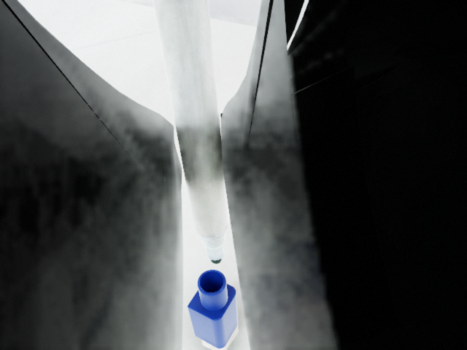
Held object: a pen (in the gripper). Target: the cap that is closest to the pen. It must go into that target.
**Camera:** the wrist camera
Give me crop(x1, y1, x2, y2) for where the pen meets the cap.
crop(150, 200, 290, 340)
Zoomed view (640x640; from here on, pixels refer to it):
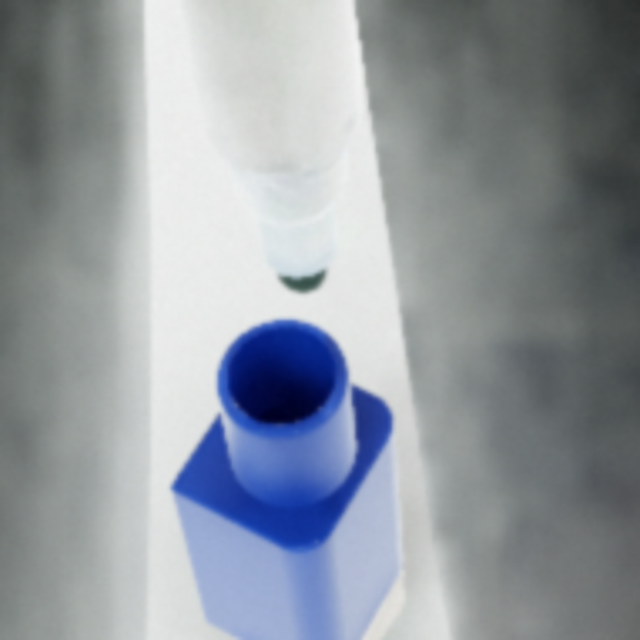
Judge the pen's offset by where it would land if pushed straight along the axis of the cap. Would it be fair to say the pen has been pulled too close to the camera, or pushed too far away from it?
pulled
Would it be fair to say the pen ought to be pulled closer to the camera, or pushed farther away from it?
pushed
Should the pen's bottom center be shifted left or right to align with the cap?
left
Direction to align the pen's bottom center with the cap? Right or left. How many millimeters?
left, 2 mm
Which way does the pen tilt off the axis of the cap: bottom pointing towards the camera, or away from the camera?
towards
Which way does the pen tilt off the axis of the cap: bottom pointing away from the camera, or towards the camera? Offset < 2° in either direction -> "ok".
towards
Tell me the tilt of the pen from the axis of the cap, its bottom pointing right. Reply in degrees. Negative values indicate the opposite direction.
0
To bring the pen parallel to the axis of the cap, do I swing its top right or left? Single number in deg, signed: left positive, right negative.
0
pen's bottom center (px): [304, 282]
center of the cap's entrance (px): [281, 374]
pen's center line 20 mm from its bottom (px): [274, 61]
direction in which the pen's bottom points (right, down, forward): [0.06, 0.75, 0.66]
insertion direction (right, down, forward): [0.04, 0.70, 0.72]
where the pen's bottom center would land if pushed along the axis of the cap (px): [318, 392]
